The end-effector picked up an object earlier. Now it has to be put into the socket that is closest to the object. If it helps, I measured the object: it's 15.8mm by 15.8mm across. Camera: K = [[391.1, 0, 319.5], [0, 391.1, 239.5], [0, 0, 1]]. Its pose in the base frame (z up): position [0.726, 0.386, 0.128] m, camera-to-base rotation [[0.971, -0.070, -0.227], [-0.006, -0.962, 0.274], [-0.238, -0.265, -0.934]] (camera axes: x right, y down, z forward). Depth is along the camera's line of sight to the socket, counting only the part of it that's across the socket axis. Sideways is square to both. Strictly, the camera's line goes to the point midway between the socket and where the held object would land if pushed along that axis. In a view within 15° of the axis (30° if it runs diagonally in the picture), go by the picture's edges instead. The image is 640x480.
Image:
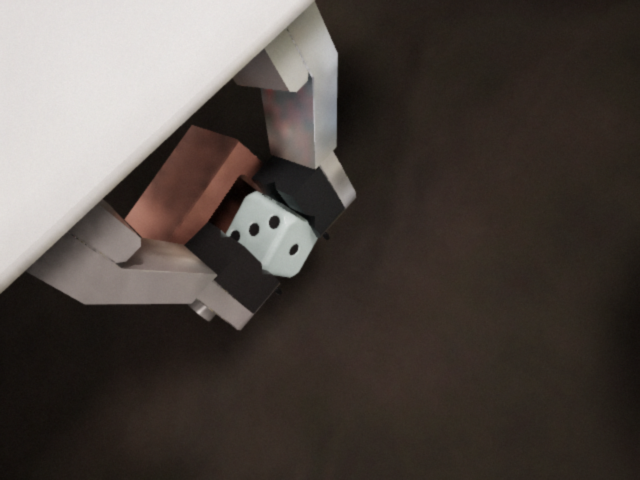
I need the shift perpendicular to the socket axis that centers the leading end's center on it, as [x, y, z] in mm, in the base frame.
[0.4, 0.4, -0.2]
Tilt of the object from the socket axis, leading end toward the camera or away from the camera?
Toward
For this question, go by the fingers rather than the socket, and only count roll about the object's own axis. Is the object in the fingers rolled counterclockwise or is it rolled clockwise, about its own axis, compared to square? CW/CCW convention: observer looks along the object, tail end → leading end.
Counterclockwise
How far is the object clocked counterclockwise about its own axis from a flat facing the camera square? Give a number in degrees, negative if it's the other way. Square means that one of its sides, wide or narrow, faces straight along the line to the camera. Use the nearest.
12
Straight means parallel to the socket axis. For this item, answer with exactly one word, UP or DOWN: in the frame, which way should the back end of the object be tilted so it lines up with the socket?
UP
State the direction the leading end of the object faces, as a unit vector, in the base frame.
[-0.78, 0.60, -0.17]
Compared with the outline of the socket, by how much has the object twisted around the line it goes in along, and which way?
Anticlockwise, 12°.
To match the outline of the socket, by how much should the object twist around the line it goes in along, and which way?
Clockwise, 12°.
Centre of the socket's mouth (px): x=245, y=214
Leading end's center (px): x=253, y=221
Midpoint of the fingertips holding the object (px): x=286, y=253
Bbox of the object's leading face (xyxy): [218, 186, 284, 251]
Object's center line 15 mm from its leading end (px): x=292, y=248
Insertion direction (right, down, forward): [-0.64, -0.34, 0.69]
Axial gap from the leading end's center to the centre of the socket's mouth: 5.0 mm
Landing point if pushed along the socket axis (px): x=243, y=215
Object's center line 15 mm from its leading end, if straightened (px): x=286, y=240
